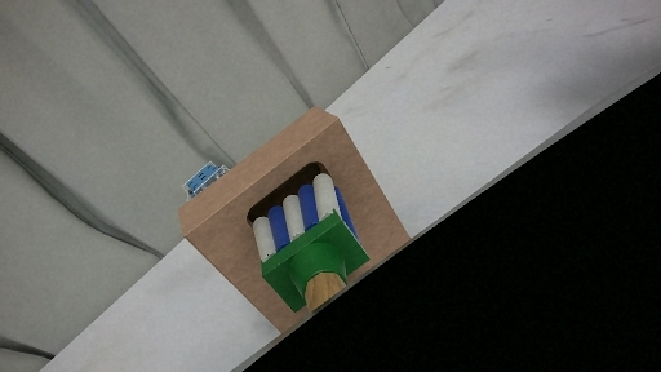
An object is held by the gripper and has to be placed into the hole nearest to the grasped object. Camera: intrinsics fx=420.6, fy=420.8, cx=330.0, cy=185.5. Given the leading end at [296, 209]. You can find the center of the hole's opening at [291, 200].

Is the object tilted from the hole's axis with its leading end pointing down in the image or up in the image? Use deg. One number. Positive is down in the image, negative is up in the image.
2

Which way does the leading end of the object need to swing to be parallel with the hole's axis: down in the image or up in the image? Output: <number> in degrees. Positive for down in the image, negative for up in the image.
-2

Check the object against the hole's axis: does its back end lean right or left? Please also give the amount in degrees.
left, 12 degrees

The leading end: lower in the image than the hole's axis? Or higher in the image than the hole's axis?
lower

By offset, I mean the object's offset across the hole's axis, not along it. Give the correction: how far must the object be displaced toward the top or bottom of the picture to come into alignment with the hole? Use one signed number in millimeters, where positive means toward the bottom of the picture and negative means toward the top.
-2.5 mm

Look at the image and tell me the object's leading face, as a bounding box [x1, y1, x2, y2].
[248, 169, 343, 248]

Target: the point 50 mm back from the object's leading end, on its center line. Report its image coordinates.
[315, 263]

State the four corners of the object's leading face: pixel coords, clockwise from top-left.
[248, 223], [324, 169], [343, 195], [269, 248]

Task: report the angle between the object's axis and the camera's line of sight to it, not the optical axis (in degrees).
23 degrees

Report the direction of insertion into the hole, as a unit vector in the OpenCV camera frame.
[-0.40, -0.34, 0.85]

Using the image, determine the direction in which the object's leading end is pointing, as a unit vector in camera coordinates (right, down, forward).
[-0.20, -0.32, 0.93]

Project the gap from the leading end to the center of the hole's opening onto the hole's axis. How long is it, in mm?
5.4 mm

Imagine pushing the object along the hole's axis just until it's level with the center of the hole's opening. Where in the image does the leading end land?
[293, 204]
